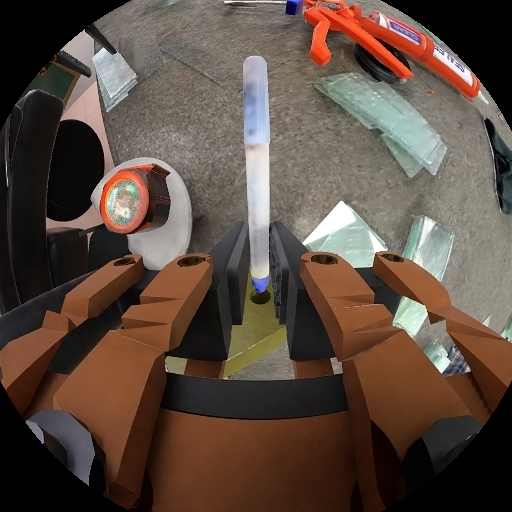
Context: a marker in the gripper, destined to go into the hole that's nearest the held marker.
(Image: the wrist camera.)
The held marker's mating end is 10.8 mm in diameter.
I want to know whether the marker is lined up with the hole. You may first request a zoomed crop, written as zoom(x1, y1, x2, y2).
zoom(200, 220, 300, 320)
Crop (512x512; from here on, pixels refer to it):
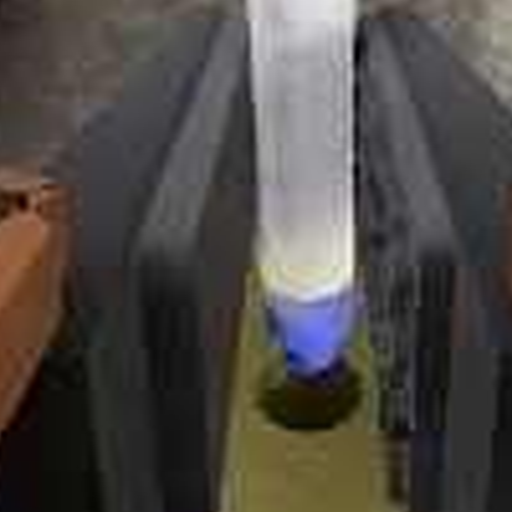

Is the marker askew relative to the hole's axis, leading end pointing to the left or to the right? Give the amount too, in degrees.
Right, 0.7°

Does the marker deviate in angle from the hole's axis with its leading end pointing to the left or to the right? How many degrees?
Right, 0.7°

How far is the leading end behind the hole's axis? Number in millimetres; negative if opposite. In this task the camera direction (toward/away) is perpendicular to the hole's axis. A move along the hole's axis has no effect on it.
0.0

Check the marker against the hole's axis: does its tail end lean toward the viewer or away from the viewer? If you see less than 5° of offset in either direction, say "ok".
Away

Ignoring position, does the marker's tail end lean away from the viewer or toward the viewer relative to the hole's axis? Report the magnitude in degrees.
Away, 8.3°

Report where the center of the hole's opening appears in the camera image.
(308, 389)

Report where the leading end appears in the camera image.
(308, 354)

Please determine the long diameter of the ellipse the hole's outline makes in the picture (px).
106 px

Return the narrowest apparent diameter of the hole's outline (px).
83 px

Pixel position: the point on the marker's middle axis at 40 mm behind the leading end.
(303, 68)

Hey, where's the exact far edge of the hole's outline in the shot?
(308, 348)

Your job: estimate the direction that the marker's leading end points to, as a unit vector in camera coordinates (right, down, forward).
[0.03, 0.85, 0.53]

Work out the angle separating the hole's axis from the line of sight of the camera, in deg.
38.2°

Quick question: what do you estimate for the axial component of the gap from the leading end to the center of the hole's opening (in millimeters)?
7.4 mm

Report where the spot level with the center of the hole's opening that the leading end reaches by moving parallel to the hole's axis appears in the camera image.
(308, 390)

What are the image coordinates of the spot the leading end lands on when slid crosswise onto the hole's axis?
(308, 354)
